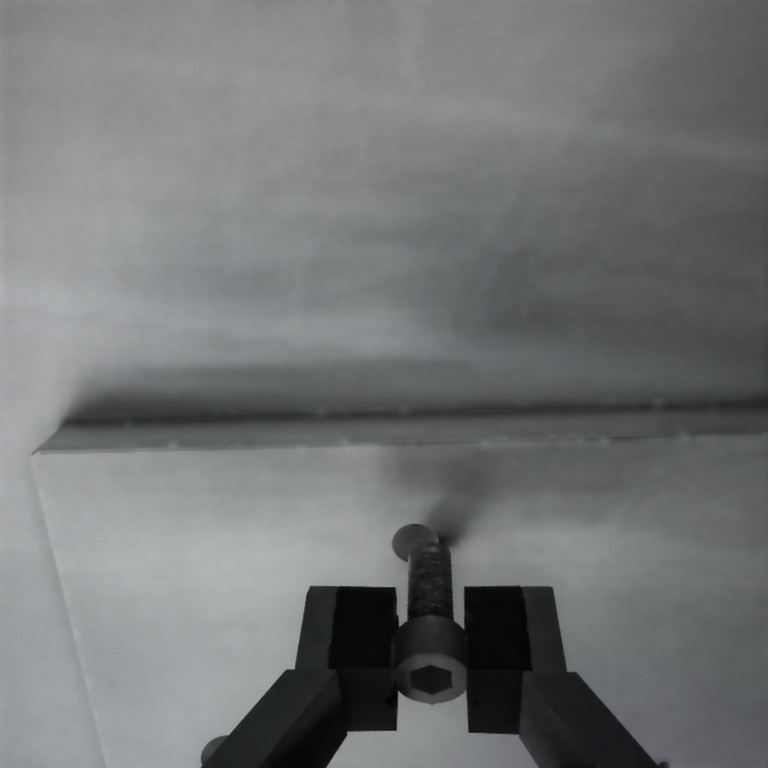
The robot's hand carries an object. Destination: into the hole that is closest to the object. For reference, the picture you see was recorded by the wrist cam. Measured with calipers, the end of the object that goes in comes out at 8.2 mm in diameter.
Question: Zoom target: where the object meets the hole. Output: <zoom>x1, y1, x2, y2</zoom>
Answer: <zoom>340, 490, 550, 700</zoom>
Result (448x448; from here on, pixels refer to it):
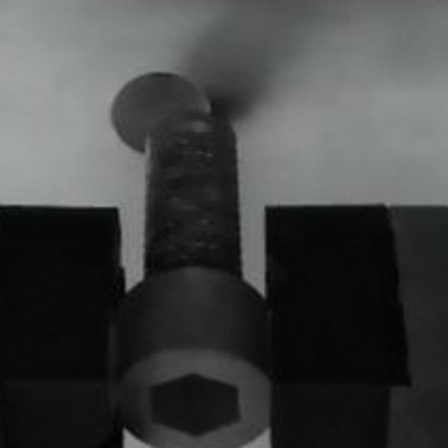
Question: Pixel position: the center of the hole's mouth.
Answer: [160, 115]
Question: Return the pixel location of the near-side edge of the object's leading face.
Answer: [192, 105]
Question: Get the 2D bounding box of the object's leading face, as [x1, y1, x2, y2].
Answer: [145, 105, 236, 172]
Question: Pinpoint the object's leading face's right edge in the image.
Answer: [236, 140]
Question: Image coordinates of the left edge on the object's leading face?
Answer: [145, 138]
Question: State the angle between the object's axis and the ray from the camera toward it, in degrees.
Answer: 44
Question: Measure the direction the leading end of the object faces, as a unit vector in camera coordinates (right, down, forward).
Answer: [0.04, -0.52, 0.85]
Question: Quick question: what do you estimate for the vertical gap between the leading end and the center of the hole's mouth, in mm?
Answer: 3.9
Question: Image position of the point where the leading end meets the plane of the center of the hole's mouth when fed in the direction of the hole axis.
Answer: [191, 115]
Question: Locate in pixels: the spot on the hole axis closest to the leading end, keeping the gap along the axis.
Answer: [159, 139]
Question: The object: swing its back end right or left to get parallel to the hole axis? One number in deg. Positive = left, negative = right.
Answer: 1
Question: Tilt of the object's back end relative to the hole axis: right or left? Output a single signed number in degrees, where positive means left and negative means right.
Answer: -1
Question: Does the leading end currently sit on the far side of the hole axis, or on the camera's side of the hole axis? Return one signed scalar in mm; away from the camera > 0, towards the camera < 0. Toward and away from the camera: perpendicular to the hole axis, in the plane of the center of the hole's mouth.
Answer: -0.1
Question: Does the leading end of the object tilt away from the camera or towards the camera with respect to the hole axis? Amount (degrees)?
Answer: 10° towards
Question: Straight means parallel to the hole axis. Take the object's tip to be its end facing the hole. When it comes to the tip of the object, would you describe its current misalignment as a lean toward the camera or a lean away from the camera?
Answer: Toward
